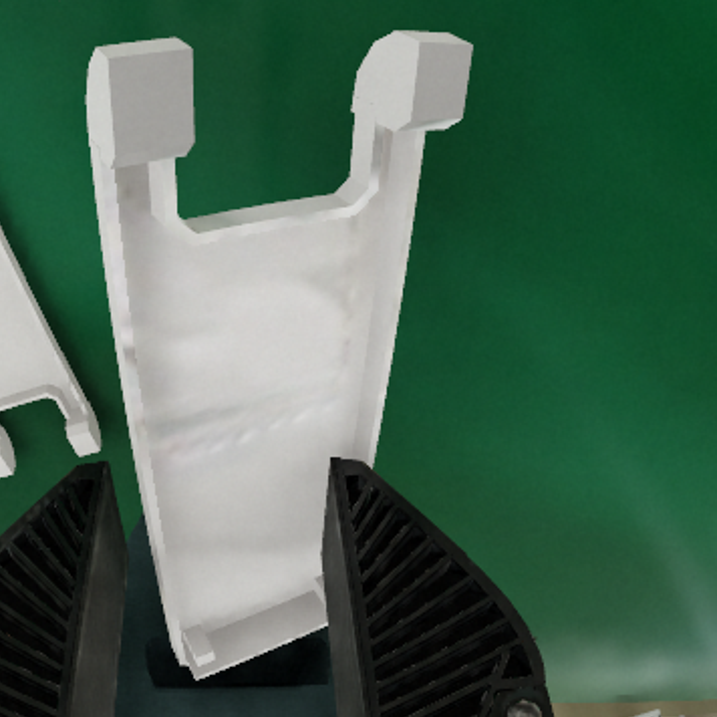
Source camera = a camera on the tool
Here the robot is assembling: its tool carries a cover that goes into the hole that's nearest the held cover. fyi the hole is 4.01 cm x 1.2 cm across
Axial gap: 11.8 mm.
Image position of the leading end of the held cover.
[265, 629]
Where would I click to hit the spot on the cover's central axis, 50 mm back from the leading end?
[269, 451]
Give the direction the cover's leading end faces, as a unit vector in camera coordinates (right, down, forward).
[-0.03, 0.72, 0.69]
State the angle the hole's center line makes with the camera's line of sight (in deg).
29°
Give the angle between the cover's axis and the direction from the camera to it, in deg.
30°
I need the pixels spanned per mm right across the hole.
4.7
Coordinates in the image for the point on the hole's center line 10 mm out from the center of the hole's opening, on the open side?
[248, 640]
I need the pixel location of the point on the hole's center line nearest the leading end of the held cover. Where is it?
[249, 635]
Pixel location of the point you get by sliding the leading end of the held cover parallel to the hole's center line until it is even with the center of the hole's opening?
[255, 656]
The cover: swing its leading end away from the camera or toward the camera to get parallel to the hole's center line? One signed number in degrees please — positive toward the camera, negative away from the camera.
4
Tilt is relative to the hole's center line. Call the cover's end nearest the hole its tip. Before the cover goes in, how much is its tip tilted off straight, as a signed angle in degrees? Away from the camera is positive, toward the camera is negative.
+4°
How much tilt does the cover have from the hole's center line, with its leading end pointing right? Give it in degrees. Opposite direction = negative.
10
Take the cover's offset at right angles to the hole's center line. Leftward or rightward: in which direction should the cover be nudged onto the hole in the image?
Leftward
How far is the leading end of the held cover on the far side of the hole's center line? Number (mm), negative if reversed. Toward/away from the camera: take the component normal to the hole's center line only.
3
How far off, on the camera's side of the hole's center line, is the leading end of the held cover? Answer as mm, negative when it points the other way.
-3
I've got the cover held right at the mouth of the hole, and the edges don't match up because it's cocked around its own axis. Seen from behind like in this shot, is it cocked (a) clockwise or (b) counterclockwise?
b
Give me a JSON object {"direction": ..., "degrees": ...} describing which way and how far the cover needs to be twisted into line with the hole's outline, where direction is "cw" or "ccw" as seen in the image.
{"direction": "cw", "degrees": 19}
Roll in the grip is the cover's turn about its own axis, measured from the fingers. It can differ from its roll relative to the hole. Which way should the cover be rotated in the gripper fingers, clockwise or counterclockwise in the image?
Clockwise
